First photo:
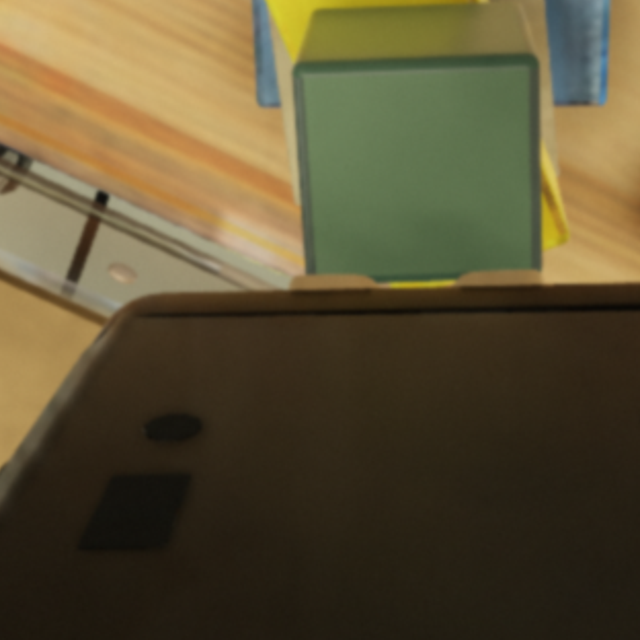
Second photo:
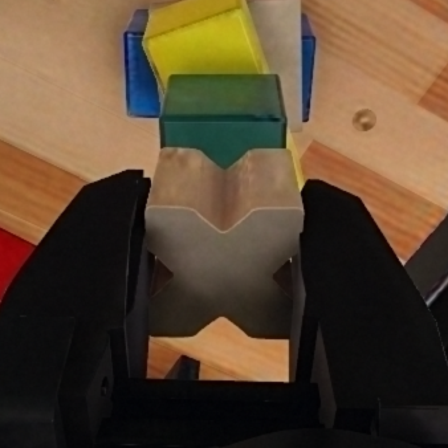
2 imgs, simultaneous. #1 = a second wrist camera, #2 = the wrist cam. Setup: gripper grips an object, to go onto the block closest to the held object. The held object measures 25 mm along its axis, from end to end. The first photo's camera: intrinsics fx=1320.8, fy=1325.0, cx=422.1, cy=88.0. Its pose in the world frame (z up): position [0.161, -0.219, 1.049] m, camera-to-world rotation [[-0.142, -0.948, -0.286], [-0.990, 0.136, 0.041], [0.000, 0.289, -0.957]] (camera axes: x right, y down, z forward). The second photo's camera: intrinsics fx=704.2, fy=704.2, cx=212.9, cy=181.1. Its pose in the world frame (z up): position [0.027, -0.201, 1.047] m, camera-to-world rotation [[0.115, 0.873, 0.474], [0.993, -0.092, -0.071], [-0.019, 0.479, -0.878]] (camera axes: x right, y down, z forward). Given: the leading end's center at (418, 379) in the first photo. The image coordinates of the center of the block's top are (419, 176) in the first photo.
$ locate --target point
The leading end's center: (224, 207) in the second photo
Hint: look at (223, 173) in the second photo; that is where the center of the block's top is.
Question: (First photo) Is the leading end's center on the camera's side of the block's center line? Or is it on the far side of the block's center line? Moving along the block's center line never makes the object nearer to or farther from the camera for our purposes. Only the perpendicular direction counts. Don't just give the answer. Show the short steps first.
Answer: The first photo: leading end at (418, 379), block at (419, 176)
The second photo: leading end at (224, 207), block at (223, 173)
Let g be the gap along the axis, d the offset away from the first photo's camera, and s the offset to the right in the first photo
s ≈ 0.0 mm
In the first photo it looks 20.2 mm out along the axis: 0.35 g + 0.94 d = 20.2
In the second photo it looks 6.4 mm out along the axis: 0.47 g - 0.88 d - 0.02 s = 6.4
Solving: g = 31.7 mm, d = 9.7 mm
Answer: Far side
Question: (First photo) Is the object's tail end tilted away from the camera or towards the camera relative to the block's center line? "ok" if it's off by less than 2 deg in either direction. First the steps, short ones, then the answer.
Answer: Leading end at (418, 379)
10 mm back along its center line: (419, 440)
If it were straight, that would be at (418, 433)
The difference has a component of 7.2 px away from the camera
At about 9.52 px/mm, that's 7.2 / 9.52 = 0.8 mm
Its tail end leans asin(0.8 / 10) = 5° that way, so its leading end points towards the camera
Answer: Away
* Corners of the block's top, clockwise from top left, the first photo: (289, 65), (540, 55), (543, 281), (305, 290)
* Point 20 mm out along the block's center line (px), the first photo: (419, 242)
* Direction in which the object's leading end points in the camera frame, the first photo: [-0.01, -0.36, 0.93]
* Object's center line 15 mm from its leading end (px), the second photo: (223, 245)
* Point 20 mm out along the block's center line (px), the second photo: (222, 217)
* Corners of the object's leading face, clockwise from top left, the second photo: (158, 145), (292, 147), (285, 264), (161, 261)
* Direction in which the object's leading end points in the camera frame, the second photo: [0.02, -0.41, 0.91]
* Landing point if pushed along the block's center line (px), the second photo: (224, 136)
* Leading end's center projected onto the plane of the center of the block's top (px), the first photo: (419, 250)
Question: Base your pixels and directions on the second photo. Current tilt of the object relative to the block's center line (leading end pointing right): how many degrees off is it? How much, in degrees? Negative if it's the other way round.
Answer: 0
